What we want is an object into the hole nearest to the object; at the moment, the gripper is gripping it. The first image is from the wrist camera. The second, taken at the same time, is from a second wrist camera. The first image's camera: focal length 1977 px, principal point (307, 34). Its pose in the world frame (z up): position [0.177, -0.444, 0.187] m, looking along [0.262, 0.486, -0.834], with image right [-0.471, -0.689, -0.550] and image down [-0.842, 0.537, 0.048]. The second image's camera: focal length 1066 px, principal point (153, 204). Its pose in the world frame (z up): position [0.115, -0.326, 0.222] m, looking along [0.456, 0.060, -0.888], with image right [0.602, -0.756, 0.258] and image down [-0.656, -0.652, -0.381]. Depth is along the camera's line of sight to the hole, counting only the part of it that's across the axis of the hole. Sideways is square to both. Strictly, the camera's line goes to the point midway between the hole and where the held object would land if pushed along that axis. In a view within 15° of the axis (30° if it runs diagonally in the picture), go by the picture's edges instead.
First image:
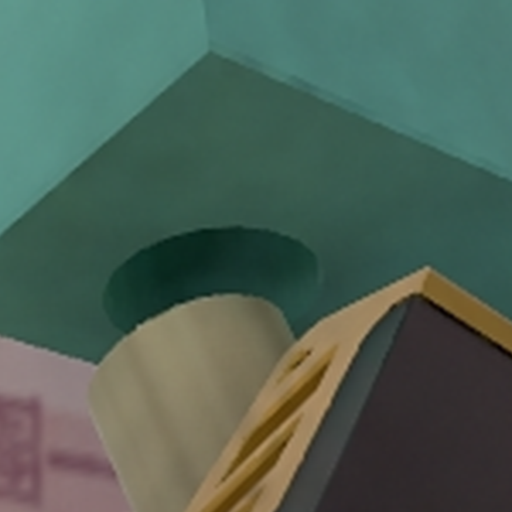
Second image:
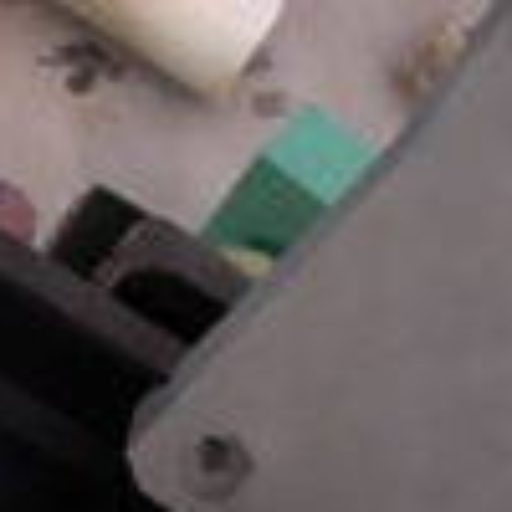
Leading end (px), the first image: (186, 360)
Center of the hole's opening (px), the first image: (214, 290)
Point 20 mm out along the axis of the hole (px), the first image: (241, 492)
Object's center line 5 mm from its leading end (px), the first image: (207, 406)
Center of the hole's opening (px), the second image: (262, 285)
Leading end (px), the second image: (245, 285)
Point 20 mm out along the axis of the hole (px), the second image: (225, 338)
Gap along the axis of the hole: 6.4 mm
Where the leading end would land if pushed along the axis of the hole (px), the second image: (257, 269)
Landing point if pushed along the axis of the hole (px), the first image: (178, 299)
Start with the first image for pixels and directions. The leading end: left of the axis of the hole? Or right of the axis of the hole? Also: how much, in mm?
Left, 3.2 mm
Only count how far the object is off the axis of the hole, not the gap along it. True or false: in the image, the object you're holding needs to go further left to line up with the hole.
False
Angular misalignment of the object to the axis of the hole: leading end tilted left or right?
Left
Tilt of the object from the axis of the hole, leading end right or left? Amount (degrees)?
Left, 16°
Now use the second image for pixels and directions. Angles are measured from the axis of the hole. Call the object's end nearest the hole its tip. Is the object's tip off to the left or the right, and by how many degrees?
The left, 11°
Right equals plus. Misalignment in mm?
-2.6 mm
